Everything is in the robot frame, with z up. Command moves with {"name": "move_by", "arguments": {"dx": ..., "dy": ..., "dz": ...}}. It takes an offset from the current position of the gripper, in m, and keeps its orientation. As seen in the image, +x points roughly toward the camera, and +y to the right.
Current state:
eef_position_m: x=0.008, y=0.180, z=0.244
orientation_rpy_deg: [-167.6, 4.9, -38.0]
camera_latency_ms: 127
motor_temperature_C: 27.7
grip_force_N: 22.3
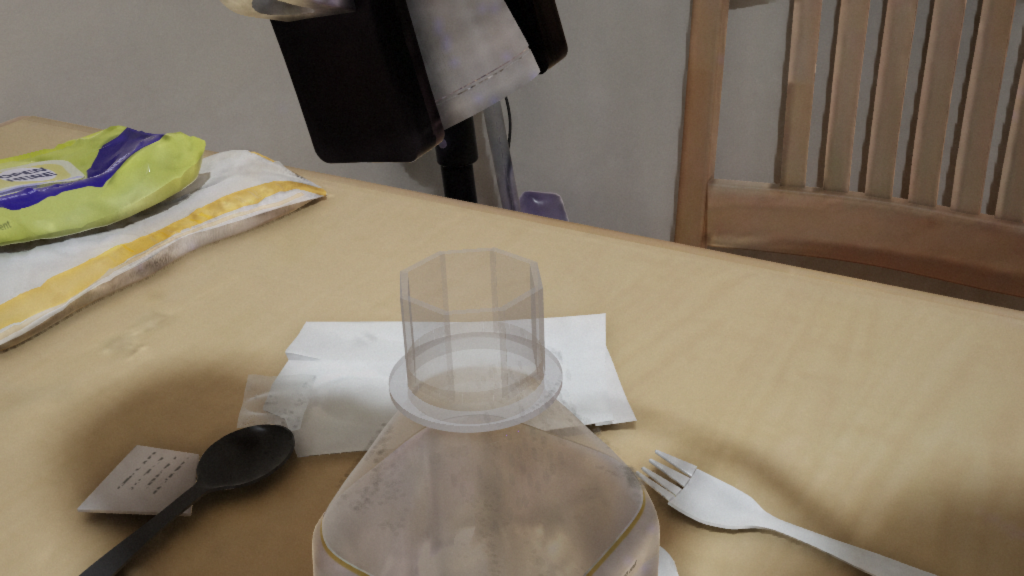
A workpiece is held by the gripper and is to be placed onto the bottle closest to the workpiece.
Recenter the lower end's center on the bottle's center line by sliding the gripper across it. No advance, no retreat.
{"name": "move_by", "arguments": {"dx": 0.003, "dy": 0.001, "dz": 0.000}}

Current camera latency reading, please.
127 ms
